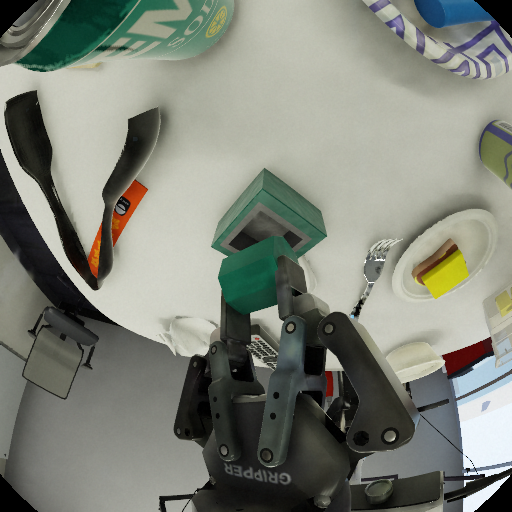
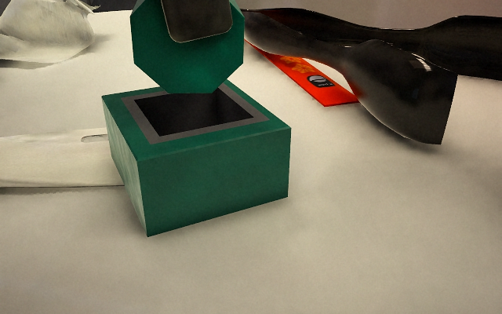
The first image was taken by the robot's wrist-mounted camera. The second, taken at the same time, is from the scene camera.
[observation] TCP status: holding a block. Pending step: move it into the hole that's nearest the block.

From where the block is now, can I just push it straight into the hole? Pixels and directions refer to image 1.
No. Turn the block 19° counterclockwise, as seen from its back end. Then guide it straight in.
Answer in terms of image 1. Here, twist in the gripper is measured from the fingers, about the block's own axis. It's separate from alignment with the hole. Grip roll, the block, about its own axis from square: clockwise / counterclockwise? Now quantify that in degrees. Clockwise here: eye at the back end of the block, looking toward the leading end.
clockwise, 7°
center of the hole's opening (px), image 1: [264, 241]
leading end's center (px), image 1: [264, 255]
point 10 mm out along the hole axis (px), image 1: [264, 251]
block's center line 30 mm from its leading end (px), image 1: [261, 288]
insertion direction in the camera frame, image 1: [0.07, -0.71, 0.70]
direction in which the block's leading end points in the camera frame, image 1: [0.09, -0.69, 0.72]
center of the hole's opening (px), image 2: [191, 108]
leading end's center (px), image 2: [189, 76]
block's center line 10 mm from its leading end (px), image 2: [188, 51]
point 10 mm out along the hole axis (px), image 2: [189, 86]
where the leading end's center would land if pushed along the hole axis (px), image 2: [191, 108]
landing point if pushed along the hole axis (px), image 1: [265, 241]
